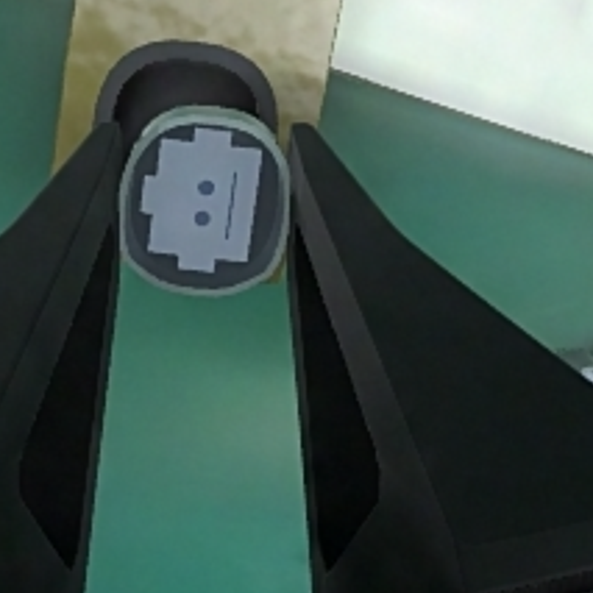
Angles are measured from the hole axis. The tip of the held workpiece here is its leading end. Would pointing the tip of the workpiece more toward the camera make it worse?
No

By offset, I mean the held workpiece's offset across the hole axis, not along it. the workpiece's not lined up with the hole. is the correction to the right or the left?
to the left

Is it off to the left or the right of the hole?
right
